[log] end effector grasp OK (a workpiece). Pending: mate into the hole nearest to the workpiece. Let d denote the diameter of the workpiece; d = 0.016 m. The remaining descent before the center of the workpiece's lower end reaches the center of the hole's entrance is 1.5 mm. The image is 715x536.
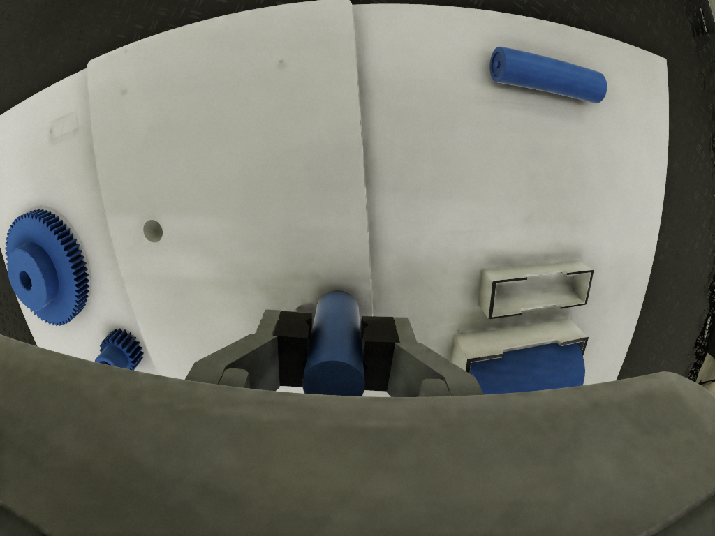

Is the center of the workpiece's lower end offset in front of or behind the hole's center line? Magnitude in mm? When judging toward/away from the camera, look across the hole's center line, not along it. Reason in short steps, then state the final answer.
Leading end at x=337, y=309, hole at x=312, y=321
Gap along the axis ≈ 1.5 mm
Pushed straight in, it lands at x=337, y=307
Its miss has a component of 16.2 px toward the viewer
Scale that way ≈ 2.22 px/mm
Offset = 16.2 / 2.22 = 7.3 mm
Answer: in front, 7.3 mm
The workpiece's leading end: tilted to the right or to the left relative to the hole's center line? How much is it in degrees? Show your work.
Leading end at x=337, y=309
30 mm back along its center line: x=335, y=350
If it were straight, that would be at x=337, y=356
The difference has a component of 2.4 px to the left
At about 3.3 px/mm, that's 2.4 / 3.3 = 0.7 mm
Its back end leans asin(0.7 / 30) = 1° that way, so its leading end points to the right
Answer: right, 1°
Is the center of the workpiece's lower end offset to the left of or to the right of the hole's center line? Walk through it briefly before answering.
Leading end at x=337, y=309, hole at x=312, y=321
Gap along the axis ≈ 1.5 mm
Pushed straight in, it lands at x=337, y=307
Its miss has a component of 23.9 px to the right
Scale that way ≈ 2.57 px/mm
Offset = 23.9 / 2.57 = 9.3 mm
Answer: right
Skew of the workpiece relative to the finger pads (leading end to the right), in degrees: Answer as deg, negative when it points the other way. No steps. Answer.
+1
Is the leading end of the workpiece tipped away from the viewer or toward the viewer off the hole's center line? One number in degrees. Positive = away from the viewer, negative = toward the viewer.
+4
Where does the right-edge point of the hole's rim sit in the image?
x=334, y=323
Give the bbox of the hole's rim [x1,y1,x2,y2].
[291, 302, 334, 339]
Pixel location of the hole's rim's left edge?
x=291, y=319
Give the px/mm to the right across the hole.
2.5
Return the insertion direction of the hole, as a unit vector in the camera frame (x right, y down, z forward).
[-0.05, -0.37, 0.93]
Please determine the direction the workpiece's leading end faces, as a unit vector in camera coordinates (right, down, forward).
[-0.03, -0.30, 0.95]
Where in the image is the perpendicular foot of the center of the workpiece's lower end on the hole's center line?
x=312, y=323
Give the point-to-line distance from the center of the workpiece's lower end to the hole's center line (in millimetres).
11.8 mm
